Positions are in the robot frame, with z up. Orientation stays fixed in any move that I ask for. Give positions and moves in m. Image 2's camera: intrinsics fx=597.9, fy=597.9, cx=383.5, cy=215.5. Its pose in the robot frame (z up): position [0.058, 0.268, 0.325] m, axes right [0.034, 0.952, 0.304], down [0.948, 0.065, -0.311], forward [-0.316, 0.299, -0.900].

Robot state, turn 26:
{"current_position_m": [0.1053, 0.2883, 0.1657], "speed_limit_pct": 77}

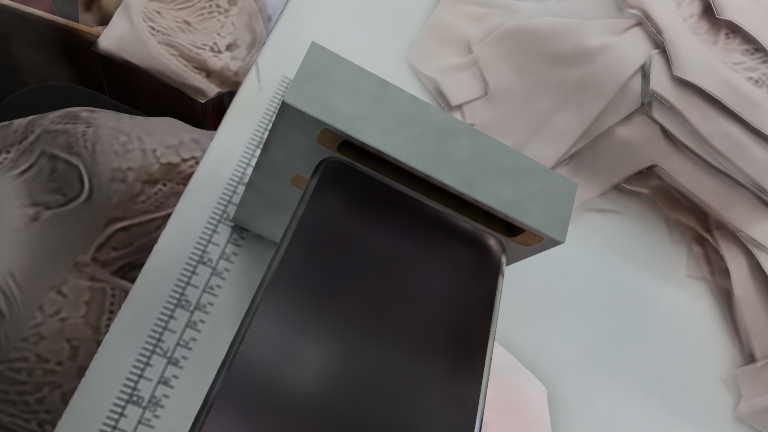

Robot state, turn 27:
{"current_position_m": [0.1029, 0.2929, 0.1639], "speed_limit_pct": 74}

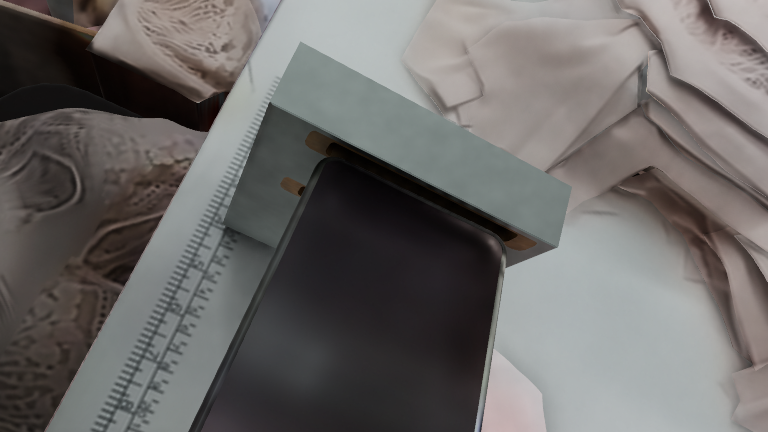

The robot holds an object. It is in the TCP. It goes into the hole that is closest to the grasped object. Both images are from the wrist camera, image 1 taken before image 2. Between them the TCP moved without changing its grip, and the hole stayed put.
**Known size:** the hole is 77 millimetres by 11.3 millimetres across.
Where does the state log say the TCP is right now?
[0.1029, 0.2929, 0.1639]

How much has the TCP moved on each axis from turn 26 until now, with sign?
[-0.0024, 0.0046, -0.0018]

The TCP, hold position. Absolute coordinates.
[0.1029, 0.2929, 0.1639]
